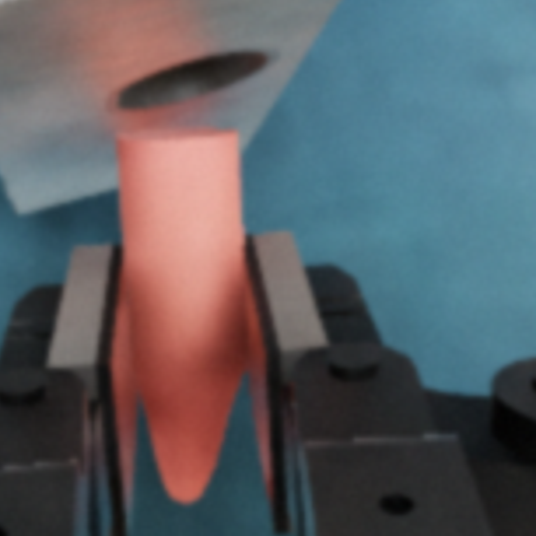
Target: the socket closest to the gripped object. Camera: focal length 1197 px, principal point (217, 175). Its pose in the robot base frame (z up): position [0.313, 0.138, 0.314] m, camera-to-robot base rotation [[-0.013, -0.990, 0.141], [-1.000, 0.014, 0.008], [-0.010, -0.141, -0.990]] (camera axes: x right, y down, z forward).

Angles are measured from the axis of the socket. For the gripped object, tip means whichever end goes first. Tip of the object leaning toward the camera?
Yes
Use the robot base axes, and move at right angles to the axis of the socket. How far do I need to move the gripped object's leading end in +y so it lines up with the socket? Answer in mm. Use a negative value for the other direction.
-3
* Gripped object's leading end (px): (175, 133)
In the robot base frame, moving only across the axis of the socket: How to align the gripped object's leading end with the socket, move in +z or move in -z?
+z
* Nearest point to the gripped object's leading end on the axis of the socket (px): (198, 105)
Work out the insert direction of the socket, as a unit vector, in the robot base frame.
[0.96, 0.28, 0.00]
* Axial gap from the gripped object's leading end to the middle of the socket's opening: 3 mm
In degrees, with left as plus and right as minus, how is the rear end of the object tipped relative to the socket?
+14°
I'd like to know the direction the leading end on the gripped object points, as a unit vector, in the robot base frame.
[0.96, 0.03, 0.26]
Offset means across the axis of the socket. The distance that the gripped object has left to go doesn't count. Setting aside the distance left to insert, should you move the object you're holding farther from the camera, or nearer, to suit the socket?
Nearer
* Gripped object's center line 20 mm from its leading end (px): (183, 289)
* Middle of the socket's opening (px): (190, 80)
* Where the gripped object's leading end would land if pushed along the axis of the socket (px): (168, 110)
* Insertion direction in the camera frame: [-0.29, -0.95, 0.14]
